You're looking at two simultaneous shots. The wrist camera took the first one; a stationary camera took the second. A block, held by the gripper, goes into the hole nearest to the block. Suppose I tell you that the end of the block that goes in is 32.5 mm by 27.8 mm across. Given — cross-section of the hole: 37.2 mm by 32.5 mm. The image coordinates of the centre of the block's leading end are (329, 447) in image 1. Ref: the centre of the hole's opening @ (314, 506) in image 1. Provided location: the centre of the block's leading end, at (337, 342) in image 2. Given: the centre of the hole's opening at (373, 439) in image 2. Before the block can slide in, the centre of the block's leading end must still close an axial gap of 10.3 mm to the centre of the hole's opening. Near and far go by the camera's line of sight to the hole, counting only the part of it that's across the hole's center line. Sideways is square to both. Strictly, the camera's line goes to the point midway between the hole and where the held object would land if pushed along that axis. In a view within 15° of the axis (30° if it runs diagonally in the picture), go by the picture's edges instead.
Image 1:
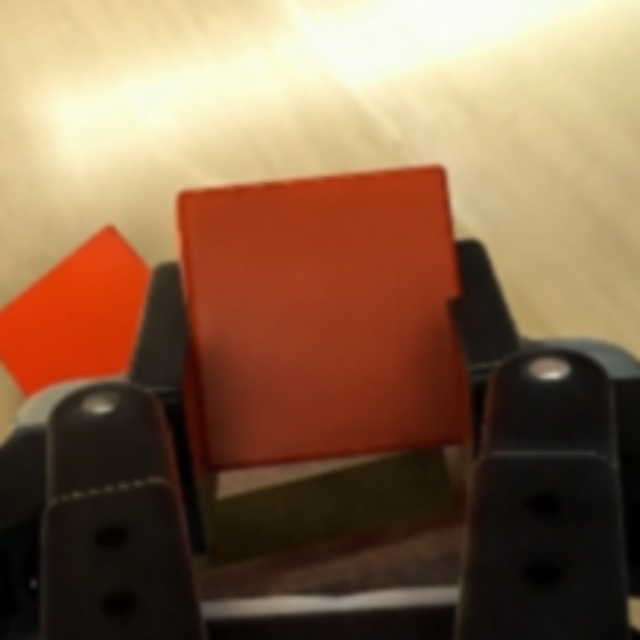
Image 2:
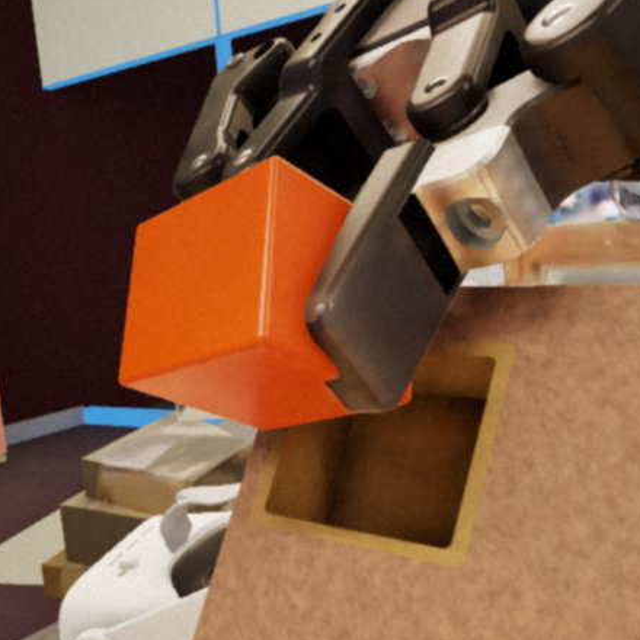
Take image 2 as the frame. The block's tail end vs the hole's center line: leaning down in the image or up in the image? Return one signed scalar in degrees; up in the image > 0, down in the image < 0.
-11
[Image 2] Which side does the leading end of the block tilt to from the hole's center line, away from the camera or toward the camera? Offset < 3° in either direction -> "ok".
toward
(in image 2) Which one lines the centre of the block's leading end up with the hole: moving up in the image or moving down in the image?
down
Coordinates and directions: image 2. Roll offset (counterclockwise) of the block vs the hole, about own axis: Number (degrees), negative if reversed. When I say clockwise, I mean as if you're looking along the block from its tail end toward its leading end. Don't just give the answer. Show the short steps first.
Across its leading end, its midline runs from (333, 420) to (341, 268)
Matched to the hole, that would run from (322, 420) to (352, 265)
So it's rolled about 11° counterclockwise
Answer: 11
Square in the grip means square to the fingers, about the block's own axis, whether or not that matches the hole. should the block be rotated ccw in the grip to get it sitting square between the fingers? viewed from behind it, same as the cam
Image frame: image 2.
no
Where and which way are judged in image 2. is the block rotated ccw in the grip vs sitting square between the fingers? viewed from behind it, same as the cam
yes
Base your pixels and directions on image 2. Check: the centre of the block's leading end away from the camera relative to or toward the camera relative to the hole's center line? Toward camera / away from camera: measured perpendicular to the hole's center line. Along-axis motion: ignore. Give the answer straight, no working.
away
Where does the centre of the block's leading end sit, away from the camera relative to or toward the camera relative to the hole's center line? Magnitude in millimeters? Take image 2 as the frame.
away, 11.1 mm
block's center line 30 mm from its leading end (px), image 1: (302, 208)
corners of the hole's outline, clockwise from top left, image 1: (197, 503), (442, 443), (455, 510), (164, 580)
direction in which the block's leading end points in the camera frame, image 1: [0.11, 0.98, -0.14]
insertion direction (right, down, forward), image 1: [0.27, 0.96, -0.02]
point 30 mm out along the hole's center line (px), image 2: (276, 368)
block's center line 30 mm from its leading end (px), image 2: (204, 282)
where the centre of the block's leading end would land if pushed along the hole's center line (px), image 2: (366, 366)
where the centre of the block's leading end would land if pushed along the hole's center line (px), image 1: (351, 528)
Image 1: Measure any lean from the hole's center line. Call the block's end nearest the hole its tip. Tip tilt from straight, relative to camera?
7° toward the camera.
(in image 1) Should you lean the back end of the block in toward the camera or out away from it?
toward
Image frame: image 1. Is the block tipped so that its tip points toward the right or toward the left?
Its tip points toward the left.
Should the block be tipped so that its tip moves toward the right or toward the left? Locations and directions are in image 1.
Its tip should move toward the right.
